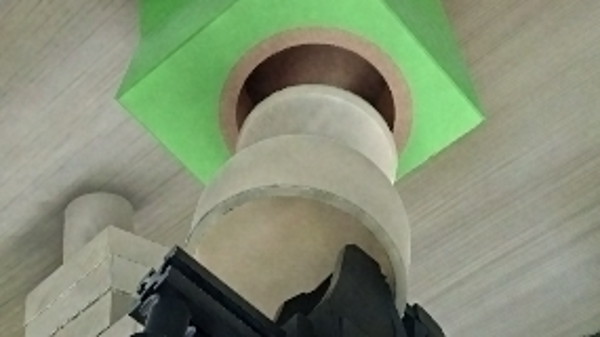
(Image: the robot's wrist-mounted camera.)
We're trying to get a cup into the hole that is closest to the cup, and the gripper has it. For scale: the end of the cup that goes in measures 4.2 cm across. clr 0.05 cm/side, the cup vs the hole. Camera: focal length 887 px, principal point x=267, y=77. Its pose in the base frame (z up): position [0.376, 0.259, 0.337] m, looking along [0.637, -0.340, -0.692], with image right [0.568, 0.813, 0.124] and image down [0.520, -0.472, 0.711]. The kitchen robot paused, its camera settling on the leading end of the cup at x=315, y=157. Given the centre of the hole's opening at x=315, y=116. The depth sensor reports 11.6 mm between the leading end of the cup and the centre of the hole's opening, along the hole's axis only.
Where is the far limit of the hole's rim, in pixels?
x=315, y=184
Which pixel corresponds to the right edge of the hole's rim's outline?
x=395, y=115
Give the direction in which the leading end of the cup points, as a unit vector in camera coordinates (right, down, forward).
[0.13, -0.38, 0.92]
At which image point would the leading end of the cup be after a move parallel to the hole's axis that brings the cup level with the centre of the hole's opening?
x=315, y=135
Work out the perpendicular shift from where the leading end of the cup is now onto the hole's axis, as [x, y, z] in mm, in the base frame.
[-4.6, 3.2, -2.1]
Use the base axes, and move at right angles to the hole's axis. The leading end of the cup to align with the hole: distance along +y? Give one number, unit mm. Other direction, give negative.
3.2
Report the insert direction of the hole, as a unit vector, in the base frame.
[0.38, -0.07, -0.92]
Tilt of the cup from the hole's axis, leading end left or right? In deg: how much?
Right, 5.0 degrees
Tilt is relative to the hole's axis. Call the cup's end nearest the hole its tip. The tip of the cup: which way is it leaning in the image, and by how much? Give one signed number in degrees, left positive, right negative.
-5.0°
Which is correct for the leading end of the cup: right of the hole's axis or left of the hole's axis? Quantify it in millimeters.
Right, 0.1 mm
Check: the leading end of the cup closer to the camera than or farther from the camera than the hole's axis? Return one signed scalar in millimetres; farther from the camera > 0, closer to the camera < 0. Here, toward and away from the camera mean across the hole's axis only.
6.0
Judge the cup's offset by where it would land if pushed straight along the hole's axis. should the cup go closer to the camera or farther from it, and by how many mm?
closer to the camera, 6.0 mm
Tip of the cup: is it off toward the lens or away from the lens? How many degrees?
Away from the lens, 3.1°
